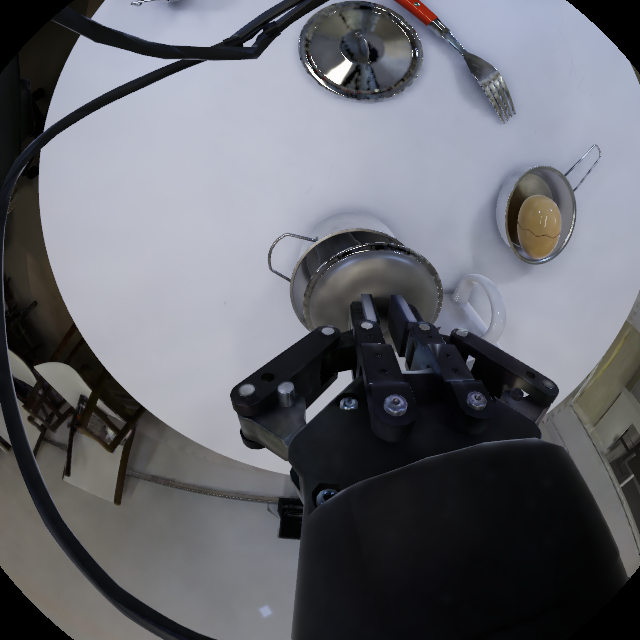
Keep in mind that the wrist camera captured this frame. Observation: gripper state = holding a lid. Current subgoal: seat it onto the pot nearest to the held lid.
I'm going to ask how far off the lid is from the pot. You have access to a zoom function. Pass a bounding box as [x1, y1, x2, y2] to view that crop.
[270, 150, 540, 420]
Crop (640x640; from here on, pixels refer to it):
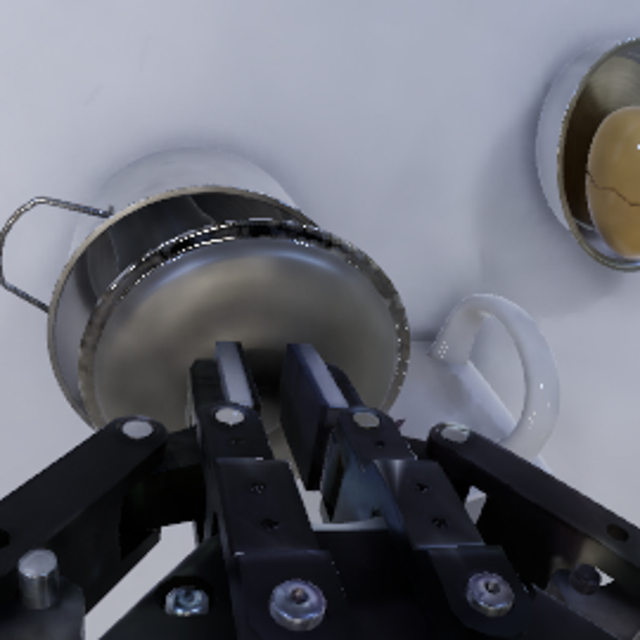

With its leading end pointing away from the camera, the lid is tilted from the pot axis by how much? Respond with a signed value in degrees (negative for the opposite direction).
-6

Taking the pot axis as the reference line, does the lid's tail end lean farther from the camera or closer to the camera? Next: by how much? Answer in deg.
6° farther

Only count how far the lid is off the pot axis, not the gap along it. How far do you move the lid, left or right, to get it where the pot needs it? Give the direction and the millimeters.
9 mm left

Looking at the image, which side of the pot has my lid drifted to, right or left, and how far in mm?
Right, 9 mm

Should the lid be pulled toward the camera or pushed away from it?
pulled

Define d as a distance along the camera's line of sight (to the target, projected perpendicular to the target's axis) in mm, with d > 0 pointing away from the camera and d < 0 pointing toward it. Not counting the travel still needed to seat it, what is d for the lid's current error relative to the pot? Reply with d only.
6

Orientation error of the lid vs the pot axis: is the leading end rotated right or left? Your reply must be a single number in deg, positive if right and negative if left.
2

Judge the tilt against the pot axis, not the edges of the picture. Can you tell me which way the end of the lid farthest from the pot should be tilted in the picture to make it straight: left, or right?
Right
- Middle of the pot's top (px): [206, 341]
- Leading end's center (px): [248, 374]
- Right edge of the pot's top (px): [360, 304]
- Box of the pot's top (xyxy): [48, 187, 360, 467]
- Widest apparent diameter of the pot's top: 314 px
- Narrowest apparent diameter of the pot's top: 279 px
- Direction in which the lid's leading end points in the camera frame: [0.03, -0.64, 0.76]
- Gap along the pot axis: 13 mm
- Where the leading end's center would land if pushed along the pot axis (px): [241, 351]
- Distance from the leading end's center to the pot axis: 11 mm
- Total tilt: 7°
